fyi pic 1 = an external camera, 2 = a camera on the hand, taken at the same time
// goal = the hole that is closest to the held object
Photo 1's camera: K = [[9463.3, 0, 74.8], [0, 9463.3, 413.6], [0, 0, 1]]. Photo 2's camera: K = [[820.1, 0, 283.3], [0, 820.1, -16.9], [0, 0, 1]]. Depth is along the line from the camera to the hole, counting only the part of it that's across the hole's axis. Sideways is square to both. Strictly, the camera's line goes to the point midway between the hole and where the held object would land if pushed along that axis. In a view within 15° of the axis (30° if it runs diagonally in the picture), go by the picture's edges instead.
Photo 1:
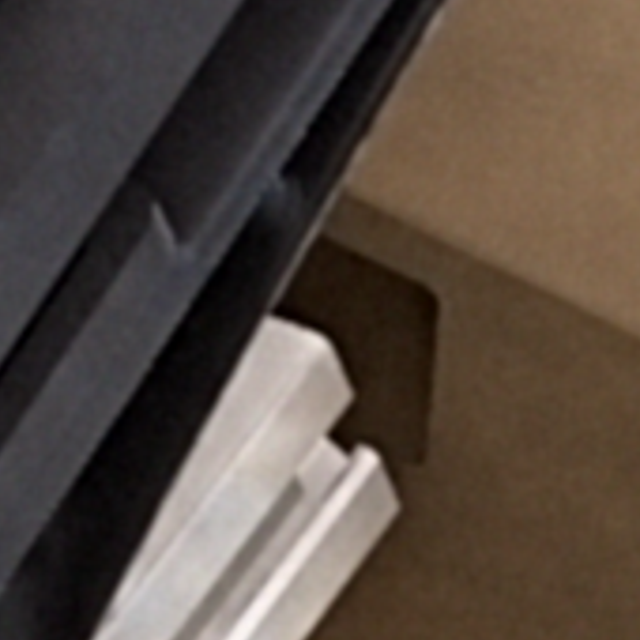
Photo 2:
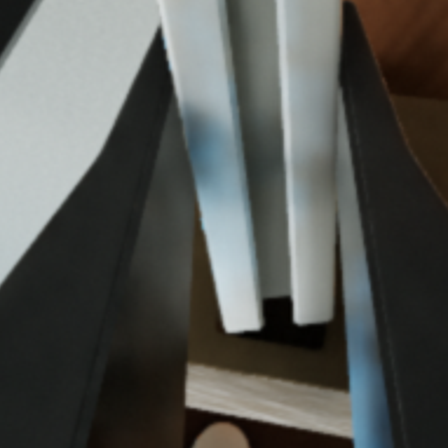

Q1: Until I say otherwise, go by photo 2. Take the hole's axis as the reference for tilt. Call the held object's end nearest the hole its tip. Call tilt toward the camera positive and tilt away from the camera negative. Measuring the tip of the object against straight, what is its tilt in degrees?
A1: +5°

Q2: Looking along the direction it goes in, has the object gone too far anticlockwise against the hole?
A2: Yes

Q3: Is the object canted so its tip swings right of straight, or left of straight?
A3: Left
